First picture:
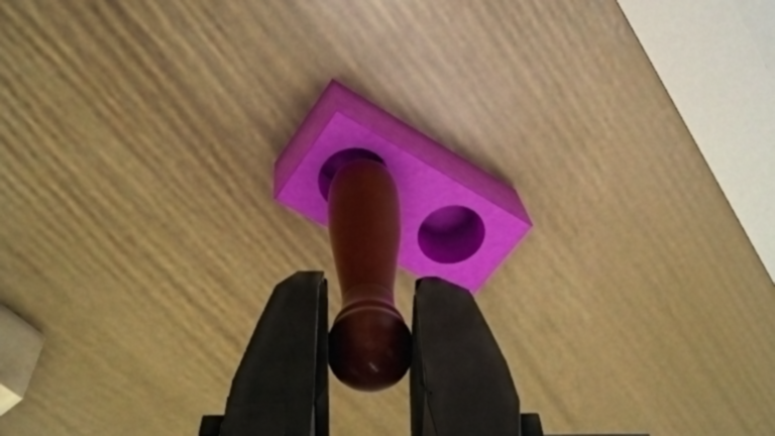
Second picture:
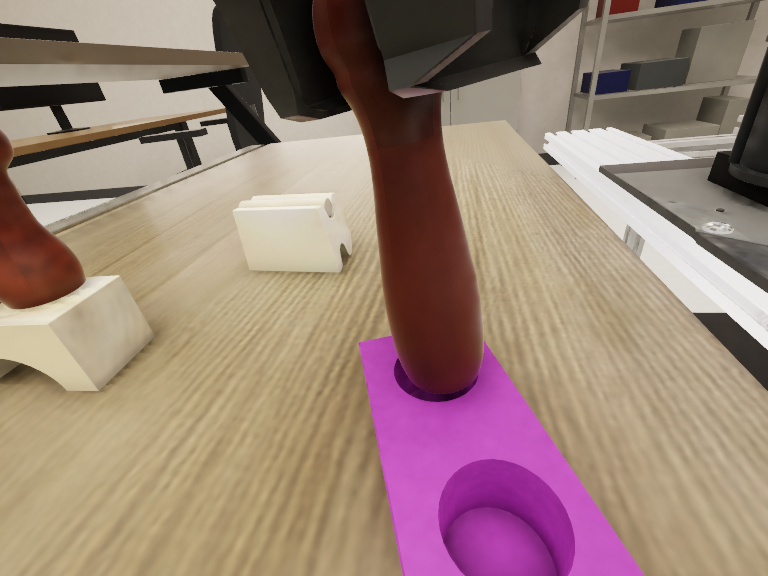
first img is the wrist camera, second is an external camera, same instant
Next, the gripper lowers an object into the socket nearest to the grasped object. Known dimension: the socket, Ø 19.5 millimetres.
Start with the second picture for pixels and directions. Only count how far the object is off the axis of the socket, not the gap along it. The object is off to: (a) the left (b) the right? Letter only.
b
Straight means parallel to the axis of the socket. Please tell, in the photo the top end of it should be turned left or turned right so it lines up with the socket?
right
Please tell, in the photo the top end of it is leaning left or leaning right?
left
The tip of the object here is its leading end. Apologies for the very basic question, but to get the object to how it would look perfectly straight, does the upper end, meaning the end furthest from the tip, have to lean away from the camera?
Yes
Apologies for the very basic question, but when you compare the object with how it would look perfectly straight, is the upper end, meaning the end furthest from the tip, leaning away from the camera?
No
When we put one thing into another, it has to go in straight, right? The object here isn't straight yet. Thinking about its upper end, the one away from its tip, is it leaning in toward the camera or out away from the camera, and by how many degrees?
In toward the camera, 1.5 degrees.
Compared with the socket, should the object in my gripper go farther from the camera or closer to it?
It should go farther from the camera.
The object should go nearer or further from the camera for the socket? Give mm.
Further, 1.5 mm.
